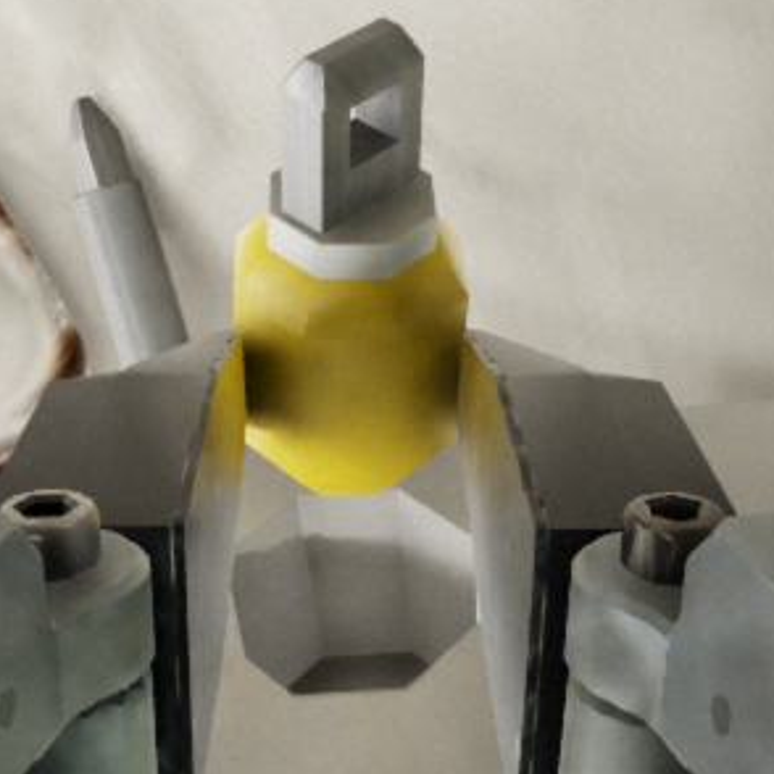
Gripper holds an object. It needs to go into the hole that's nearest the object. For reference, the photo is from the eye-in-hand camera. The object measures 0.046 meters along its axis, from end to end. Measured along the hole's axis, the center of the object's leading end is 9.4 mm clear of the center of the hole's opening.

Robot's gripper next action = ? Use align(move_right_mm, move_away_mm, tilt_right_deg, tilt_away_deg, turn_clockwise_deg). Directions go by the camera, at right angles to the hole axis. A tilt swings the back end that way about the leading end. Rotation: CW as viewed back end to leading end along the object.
align(-1.3, -8.0, -7, 0, 0)
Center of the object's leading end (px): (345, 459)
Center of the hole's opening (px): (348, 586)
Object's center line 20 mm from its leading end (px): (349, 300)
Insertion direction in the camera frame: [0.19, 0.68, 0.71]
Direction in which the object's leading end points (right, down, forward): [0.08, 0.69, 0.72]
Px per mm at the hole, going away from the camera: 7.9
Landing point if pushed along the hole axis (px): (353, 524)
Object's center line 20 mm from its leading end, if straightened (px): (323, 302)
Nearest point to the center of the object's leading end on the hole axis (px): (339, 522)
